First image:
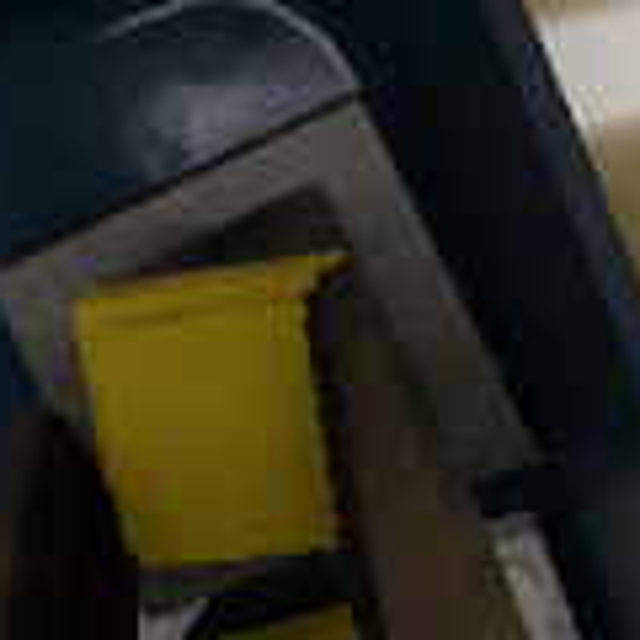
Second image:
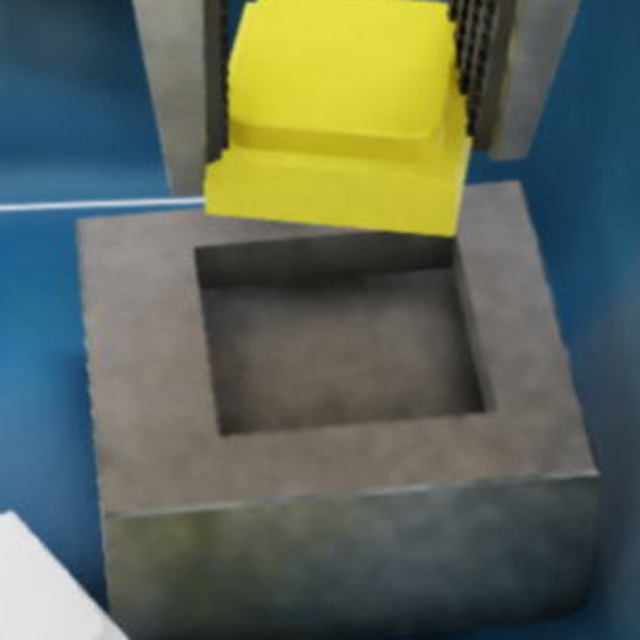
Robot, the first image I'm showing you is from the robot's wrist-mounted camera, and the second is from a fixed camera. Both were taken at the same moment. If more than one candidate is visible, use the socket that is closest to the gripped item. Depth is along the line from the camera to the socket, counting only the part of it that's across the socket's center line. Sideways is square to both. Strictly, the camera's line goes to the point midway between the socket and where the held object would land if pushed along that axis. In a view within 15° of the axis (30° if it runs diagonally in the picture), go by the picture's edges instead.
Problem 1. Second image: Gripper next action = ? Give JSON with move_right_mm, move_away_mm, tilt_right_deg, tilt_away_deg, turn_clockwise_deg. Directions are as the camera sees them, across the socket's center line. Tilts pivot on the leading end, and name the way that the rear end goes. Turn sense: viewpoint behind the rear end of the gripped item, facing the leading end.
{"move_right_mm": -1.0, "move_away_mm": -1.4, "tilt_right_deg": 1, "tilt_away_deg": 1, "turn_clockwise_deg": -16}

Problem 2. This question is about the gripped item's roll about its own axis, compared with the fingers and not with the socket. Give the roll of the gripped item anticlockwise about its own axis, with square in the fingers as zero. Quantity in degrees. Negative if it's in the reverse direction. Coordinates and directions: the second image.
-16.7
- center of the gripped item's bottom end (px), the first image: [238, 396]
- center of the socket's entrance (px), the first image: [261, 345]
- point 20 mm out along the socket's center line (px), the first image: [245, 383]
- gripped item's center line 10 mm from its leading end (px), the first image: [226, 423]
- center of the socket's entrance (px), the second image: [340, 326]
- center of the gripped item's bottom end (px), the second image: [347, 144]
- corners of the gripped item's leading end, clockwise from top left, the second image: [249, 57], [484, 76], [454, 238], [205, 215]
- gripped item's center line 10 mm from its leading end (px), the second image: [346, 84]
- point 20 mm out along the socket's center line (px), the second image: [340, 216]
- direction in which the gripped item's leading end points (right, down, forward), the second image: [0.07, 0.74, 0.67]
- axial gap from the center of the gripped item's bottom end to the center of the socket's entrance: 31.2 mm
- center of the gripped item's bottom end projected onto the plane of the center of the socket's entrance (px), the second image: [347, 319]
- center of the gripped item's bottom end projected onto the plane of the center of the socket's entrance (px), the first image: [264, 333]
